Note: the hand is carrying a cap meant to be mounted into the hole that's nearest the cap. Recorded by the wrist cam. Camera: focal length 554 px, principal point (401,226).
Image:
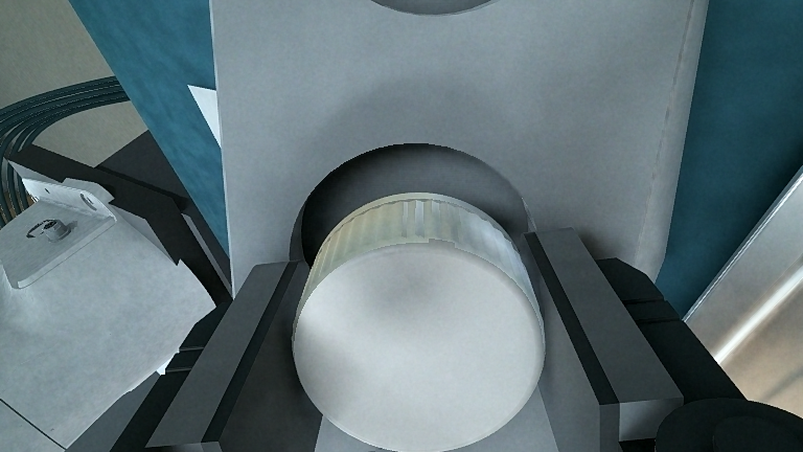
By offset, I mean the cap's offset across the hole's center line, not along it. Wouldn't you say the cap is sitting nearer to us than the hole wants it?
No
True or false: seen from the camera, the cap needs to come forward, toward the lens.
True
